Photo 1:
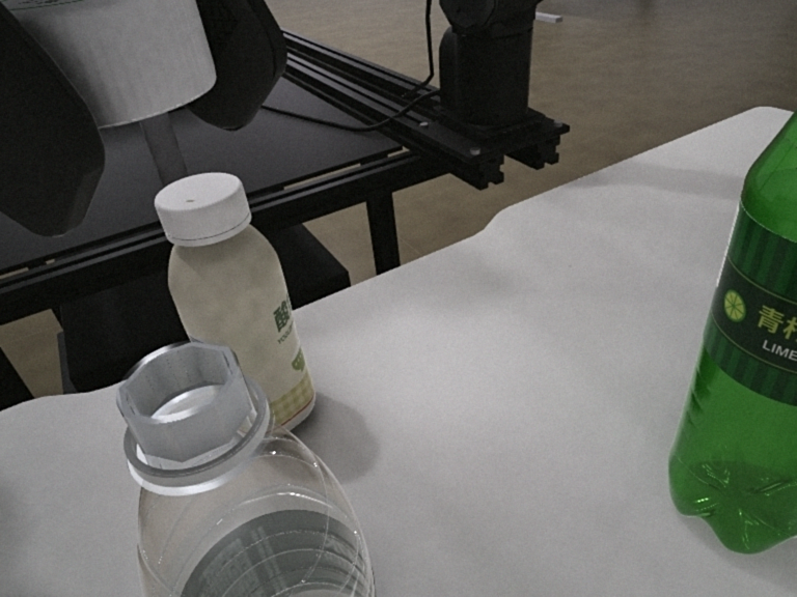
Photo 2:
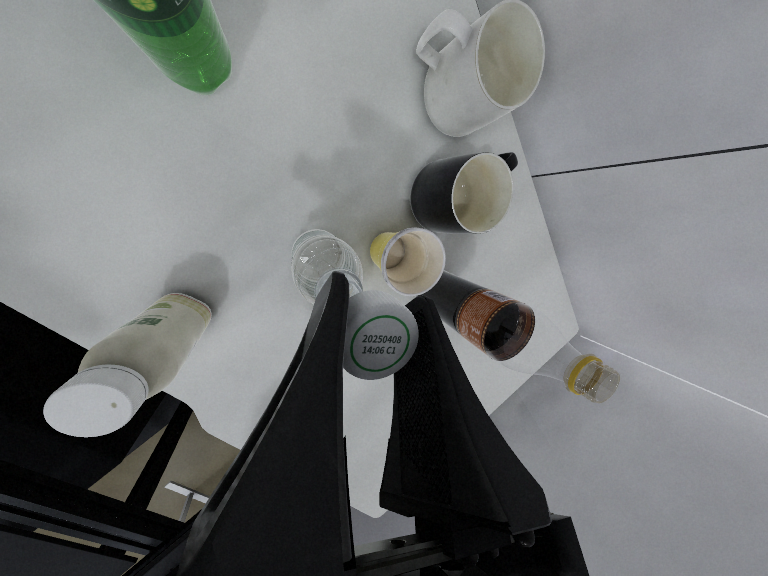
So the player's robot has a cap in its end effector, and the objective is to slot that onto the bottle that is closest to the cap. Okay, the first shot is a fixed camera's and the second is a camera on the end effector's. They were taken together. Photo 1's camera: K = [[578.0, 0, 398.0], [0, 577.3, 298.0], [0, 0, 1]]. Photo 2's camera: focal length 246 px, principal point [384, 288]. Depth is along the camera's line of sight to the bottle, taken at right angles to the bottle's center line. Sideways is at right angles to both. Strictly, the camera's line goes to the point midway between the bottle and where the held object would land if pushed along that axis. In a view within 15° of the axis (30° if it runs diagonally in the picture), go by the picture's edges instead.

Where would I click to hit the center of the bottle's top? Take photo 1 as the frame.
[178, 377]
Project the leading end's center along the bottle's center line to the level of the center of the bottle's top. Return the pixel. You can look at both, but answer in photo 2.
[341, 285]
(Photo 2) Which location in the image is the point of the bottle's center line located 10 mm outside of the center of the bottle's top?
[347, 305]
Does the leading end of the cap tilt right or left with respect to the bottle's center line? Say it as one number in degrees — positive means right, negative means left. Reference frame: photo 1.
0
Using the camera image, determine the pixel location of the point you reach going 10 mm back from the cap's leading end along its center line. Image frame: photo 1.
[85, 26]
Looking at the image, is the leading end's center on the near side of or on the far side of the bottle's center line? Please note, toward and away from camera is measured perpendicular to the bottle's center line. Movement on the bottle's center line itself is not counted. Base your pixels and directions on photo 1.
near side
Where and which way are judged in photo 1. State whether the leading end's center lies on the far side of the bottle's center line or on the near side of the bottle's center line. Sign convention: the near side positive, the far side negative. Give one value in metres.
0.0046
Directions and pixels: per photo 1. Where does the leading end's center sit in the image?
[113, 97]
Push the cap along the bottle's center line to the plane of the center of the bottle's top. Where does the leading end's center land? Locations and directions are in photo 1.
[220, 374]
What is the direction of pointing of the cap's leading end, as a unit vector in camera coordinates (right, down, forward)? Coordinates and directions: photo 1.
[0.10, 0.80, 0.59]
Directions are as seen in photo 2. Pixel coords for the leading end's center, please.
[369, 326]
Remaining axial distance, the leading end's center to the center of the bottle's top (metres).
0.0578 m
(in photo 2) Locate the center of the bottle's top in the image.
[343, 299]
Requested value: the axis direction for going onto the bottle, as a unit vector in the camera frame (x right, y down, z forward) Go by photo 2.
[-0.34, -0.29, 0.89]
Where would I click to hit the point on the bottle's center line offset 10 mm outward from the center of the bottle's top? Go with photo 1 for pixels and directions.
[162, 342]
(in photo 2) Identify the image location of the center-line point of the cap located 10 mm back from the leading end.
[377, 338]
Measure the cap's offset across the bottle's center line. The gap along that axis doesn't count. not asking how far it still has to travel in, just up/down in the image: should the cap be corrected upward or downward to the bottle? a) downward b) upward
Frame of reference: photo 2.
a
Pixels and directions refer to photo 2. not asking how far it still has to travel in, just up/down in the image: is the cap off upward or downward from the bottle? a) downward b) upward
b
